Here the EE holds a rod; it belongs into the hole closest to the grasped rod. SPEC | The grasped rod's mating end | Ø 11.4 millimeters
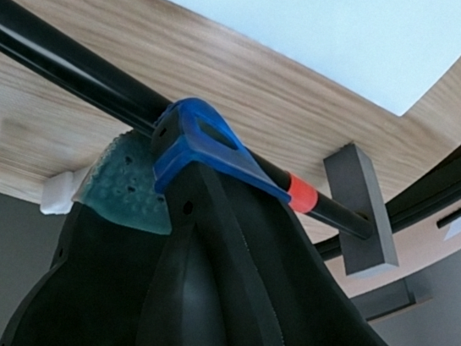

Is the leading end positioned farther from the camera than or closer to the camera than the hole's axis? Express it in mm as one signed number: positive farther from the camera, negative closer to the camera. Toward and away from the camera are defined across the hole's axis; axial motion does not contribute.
-9
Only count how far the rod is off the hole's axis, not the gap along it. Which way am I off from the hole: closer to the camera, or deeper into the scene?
Closer to the camera.
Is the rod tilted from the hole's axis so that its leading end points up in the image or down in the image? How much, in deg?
1 deg down
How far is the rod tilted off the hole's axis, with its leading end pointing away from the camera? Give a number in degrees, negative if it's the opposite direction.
0
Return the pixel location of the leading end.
(365, 231)
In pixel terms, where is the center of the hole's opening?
(357, 223)
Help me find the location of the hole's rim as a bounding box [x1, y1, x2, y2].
[346, 212, 368, 235]
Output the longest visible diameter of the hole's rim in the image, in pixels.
24
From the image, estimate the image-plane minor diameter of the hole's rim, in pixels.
20
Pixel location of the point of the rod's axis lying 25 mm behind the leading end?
(351, 223)
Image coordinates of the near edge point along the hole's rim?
(366, 228)
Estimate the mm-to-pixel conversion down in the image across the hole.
1.7
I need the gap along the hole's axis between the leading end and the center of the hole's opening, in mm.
4
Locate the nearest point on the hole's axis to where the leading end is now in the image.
(355, 222)
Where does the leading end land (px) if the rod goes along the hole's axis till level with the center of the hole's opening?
(367, 232)
